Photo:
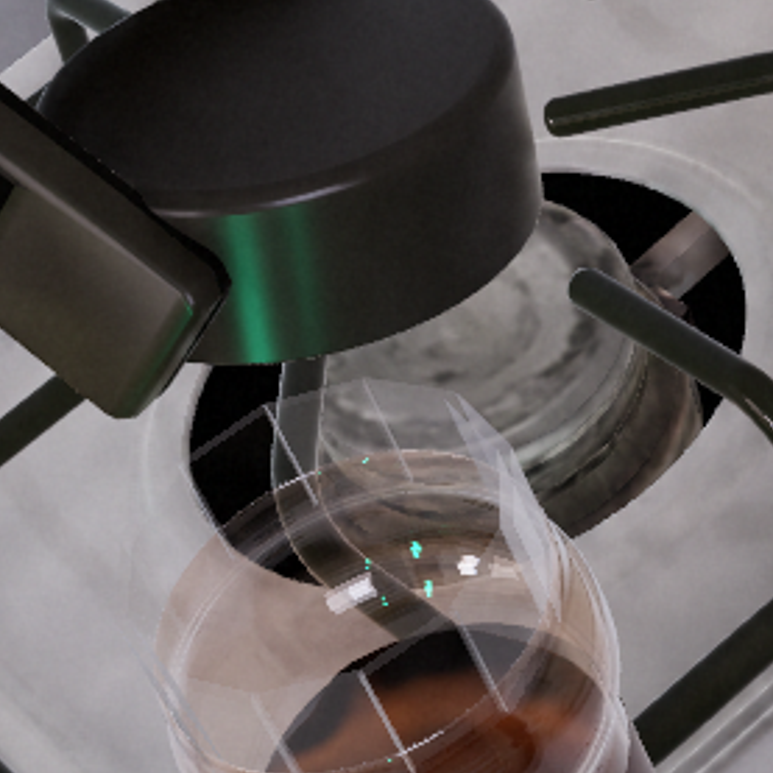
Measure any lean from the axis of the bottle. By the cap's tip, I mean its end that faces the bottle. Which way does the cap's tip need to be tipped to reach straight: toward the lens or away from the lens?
Away from the lens, by 5.2°.
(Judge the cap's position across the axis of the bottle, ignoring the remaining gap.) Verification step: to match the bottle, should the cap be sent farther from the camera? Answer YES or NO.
NO
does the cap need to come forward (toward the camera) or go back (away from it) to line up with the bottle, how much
forward, 22.4 mm
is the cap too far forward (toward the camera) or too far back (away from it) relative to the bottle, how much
too far back, 22.4 mm
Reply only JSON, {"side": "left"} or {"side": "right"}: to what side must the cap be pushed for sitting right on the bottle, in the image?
{"side": "left"}
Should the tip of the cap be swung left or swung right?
It should be swung right.
